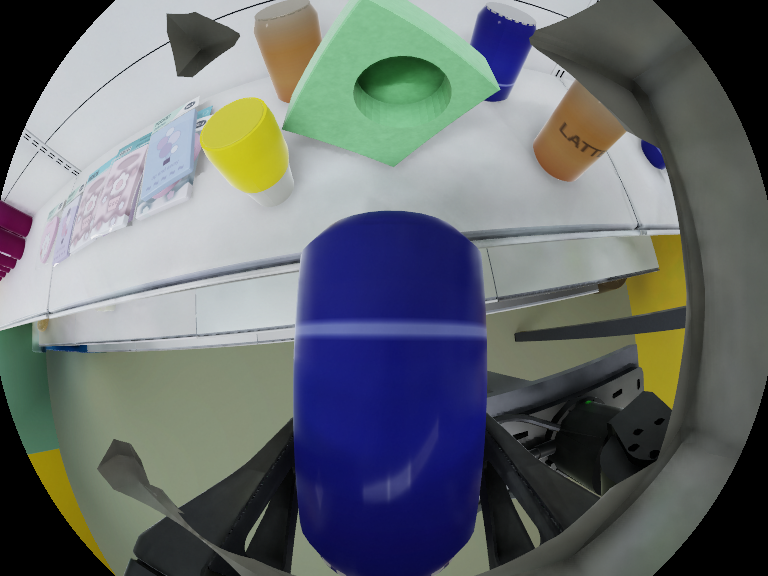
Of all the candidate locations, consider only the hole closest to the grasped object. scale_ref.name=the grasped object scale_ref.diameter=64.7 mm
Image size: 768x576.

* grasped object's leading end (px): (391, 244)
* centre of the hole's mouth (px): (402, 95)
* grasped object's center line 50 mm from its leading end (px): (390, 383)
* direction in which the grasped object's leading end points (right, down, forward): [0.01, -0.97, 0.23]
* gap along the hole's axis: 118.9 mm
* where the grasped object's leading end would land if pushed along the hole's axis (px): (386, 65)
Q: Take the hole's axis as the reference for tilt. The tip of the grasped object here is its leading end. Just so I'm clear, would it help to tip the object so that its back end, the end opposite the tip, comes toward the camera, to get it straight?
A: No
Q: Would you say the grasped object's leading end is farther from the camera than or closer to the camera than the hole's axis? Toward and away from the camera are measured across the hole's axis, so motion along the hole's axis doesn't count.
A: closer
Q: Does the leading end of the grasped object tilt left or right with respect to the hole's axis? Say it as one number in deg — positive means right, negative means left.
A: +1.1
